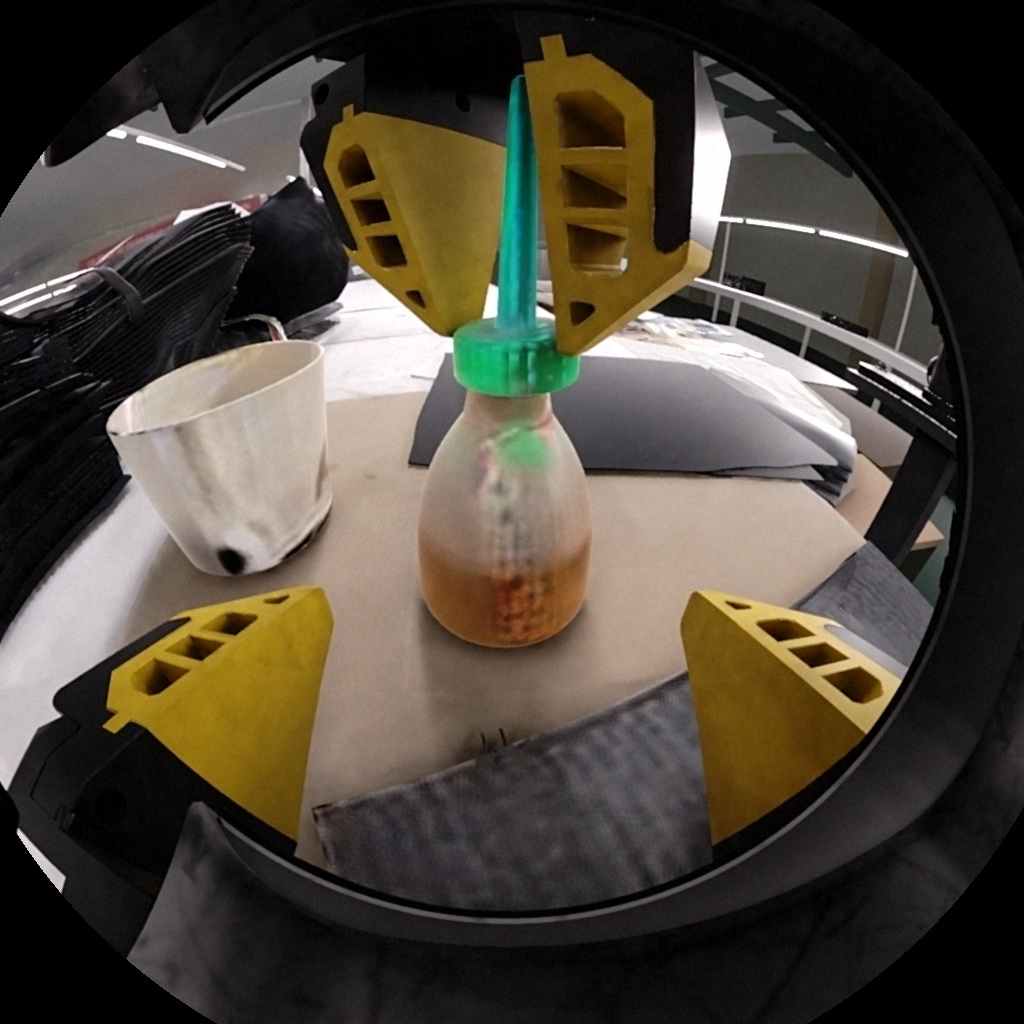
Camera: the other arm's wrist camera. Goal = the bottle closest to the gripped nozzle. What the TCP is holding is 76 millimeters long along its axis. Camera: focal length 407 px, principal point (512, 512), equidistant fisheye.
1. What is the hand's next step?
Swing the gripped nozzle's top 3 deg right and 3 deg away from the camera, pivoting on its bottom. Move the gripped nozzle 0.0020 m left and 0.0147 m away from the camera. Then slide it straight on.

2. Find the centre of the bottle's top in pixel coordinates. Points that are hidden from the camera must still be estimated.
(508, 385)

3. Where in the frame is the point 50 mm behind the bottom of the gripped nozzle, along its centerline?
(513, 177)

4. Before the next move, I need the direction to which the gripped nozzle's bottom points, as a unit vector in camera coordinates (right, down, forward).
[0.02, 0.76, 0.65]

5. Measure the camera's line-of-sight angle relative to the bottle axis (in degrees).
70 deg

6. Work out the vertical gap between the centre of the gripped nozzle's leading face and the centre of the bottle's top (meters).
0.0086 m

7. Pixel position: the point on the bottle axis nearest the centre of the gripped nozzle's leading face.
(509, 357)

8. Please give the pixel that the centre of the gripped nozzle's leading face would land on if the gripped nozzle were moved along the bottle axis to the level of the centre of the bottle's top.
(515, 403)

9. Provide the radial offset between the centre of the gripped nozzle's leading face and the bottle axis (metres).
0.0148 m
